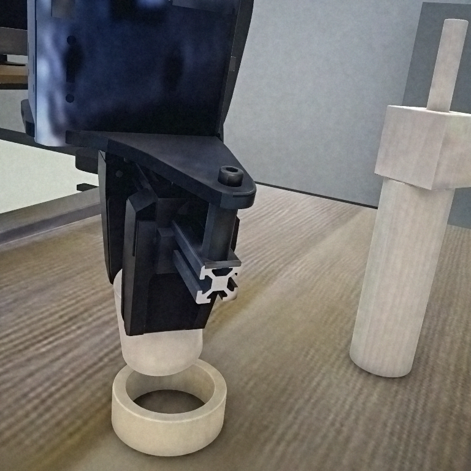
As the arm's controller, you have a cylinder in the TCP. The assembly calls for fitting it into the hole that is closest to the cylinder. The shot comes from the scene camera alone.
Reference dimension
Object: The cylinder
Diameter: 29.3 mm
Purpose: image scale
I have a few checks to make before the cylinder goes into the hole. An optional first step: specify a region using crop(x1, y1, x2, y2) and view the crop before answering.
crop(80, 251, 300, 471)
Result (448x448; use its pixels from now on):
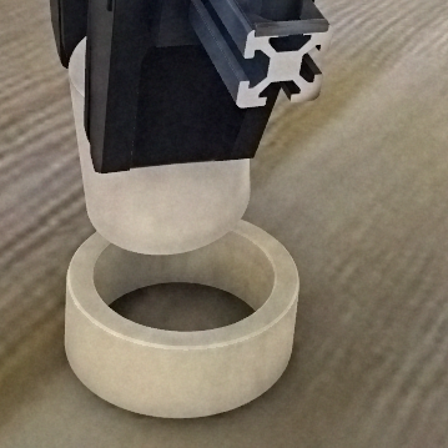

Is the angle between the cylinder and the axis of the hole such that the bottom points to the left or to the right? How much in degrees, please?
6.0° right

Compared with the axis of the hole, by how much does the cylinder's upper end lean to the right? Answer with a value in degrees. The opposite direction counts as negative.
-6.0

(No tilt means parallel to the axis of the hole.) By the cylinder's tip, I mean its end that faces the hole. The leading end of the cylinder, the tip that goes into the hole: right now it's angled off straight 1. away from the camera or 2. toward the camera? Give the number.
1

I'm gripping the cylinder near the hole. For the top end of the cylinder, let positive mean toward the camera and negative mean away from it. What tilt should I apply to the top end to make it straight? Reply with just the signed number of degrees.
-12.1

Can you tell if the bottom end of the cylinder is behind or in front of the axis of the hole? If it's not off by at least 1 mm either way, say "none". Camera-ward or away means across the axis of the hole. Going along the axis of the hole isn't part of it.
behind

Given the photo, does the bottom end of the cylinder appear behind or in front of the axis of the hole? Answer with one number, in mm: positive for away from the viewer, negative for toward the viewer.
+3.8

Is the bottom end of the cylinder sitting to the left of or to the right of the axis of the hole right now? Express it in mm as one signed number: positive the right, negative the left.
-3.8

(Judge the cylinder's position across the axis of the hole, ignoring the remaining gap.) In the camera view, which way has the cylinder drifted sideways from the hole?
To the left

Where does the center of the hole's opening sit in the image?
x=185, y=269

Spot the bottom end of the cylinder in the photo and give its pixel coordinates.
x=169, y=194

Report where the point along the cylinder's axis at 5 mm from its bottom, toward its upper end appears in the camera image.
x=167, y=173

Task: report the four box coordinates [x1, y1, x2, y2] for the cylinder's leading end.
[86, 141, 250, 256]

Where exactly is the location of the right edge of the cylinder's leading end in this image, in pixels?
x=250, y=191

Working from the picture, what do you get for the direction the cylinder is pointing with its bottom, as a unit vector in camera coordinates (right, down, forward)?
[-0.01, 0.85, 0.52]

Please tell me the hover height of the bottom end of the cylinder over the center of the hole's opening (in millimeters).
13.2

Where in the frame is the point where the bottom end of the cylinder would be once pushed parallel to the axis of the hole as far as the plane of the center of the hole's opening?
x=165, y=256
